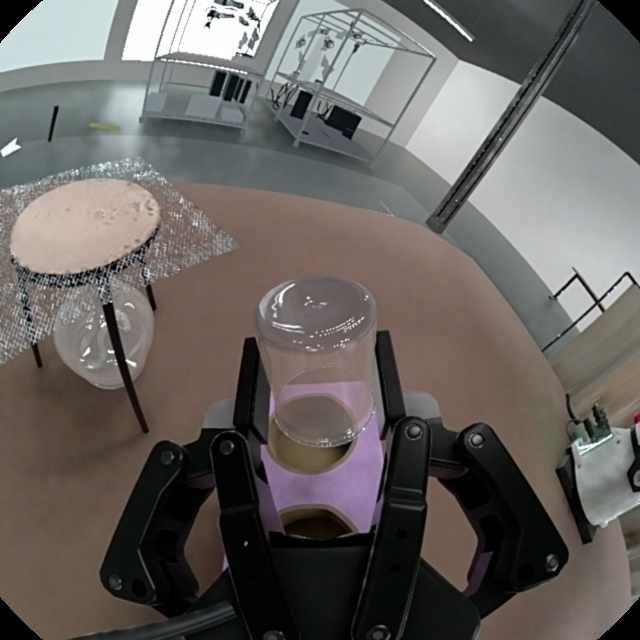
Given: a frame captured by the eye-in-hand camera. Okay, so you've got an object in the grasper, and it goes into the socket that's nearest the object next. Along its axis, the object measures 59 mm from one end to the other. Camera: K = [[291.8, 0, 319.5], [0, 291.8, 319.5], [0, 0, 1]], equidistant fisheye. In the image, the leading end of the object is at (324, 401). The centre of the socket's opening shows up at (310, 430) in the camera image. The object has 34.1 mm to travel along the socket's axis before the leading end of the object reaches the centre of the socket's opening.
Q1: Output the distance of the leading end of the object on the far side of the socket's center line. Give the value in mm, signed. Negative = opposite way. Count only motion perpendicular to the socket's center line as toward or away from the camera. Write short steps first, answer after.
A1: Leading end at (324, 401), socket at (310, 430)
Gap along the axis ≈ 34.1 mm
Pushed straight in, it lands at (329, 434)
Its miss has a component of 8.1 px towards the camera
Scale that way ≈ 1.48 px/mm
Offset = 8.1 / 1.48 = 5.5 mm
Answer: -5.5
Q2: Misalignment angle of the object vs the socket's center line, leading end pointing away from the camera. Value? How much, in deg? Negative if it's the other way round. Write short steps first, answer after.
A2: If it were straight, the object would be seen about 35° from end-on
It's seen about 37° from end-on
Its back end leans 37 - 35 = 2° away from the camera, so its leading end points towards the camera
Answer: -2
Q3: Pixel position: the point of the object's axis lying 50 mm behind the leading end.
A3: (315, 319)
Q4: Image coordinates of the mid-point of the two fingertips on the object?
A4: (318, 343)
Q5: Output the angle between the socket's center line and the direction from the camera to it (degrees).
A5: 30 degrees
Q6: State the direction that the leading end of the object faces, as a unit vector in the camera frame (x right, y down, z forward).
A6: [0.08, 0.79, 0.60]
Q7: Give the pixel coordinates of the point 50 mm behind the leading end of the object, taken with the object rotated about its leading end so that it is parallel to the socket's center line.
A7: (313, 322)
